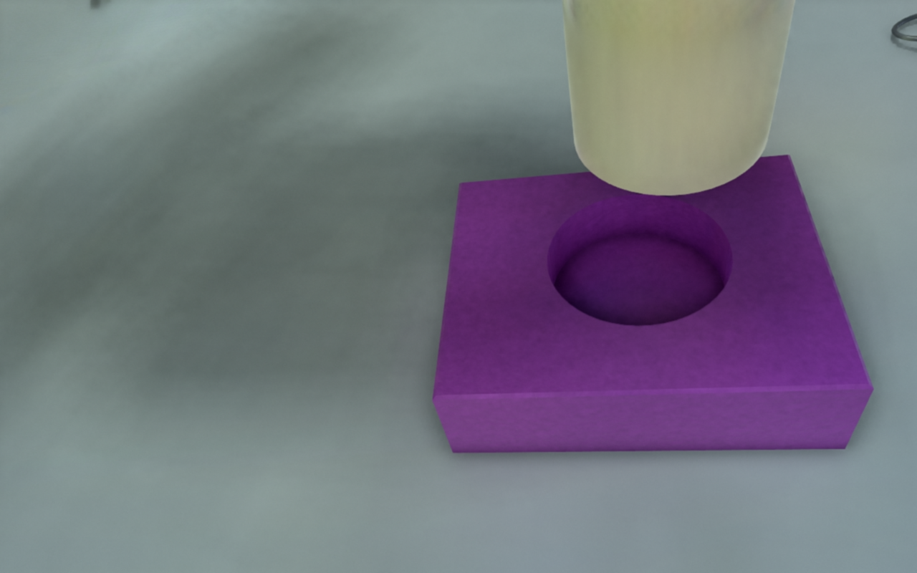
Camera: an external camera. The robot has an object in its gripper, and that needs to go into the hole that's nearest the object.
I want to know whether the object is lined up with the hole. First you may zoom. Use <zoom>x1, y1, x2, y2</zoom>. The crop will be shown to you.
<zoom>387, 0, 917, 530</zoom>
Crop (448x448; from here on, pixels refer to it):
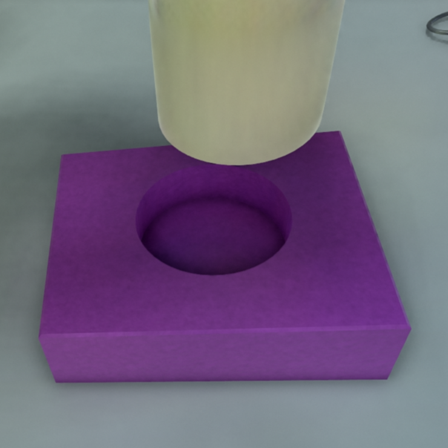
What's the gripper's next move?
Move the object 4.7 mm left and 2.9 mm toward the camera. Then guide it straight in.
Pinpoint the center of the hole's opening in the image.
(211, 215)
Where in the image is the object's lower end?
(236, 122)
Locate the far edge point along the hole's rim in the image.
(213, 164)
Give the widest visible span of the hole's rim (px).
156 px
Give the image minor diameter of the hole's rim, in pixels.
111 px
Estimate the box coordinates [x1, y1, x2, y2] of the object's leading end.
[163, 79, 315, 171]
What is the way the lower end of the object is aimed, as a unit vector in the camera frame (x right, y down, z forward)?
[0.18, 0.65, 0.74]
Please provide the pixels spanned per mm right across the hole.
4.5
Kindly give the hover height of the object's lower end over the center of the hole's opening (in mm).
24.4 mm
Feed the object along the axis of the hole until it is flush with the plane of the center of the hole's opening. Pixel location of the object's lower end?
(232, 206)
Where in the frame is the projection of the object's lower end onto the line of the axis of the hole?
(212, 131)
